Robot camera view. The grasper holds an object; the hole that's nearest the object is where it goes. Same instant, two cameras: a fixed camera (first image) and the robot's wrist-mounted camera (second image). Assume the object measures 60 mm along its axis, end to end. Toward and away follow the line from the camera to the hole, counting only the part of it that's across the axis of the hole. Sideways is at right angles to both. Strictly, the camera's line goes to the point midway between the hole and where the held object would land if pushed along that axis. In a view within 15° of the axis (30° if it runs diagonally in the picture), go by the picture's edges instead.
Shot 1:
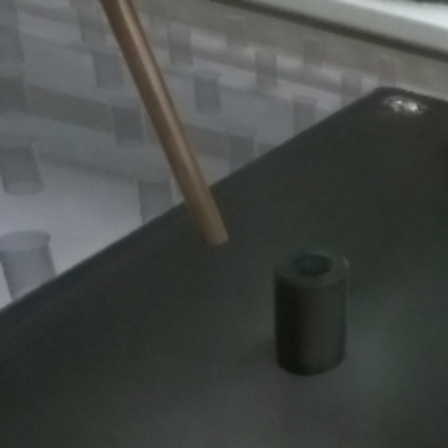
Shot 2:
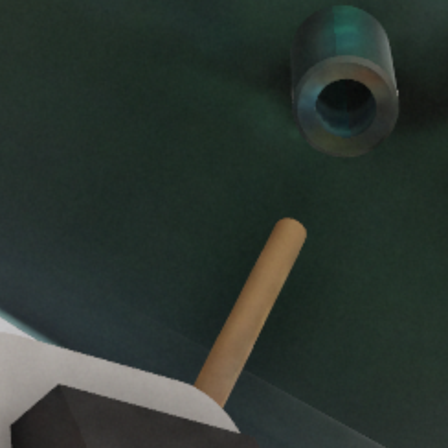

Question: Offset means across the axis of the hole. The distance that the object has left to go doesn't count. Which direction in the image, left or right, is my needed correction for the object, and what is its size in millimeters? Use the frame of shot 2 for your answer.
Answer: Right, 4.6 mm

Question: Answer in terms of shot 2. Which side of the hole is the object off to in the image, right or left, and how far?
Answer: Left, 4.6 mm

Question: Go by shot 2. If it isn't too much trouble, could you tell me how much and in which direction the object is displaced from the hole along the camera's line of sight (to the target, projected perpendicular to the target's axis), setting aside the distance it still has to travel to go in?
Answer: 8.8 mm away from the camera

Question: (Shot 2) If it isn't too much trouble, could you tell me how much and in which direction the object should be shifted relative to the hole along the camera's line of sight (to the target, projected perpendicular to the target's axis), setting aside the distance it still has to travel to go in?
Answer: 8.8 mm toward the camera

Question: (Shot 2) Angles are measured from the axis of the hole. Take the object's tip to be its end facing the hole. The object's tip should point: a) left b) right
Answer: a

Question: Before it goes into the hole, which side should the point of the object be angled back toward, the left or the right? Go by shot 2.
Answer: It should be angled back toward the left.

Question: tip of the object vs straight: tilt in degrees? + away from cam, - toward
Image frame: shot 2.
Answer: -14°

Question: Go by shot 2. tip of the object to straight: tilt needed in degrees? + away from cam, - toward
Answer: +14°
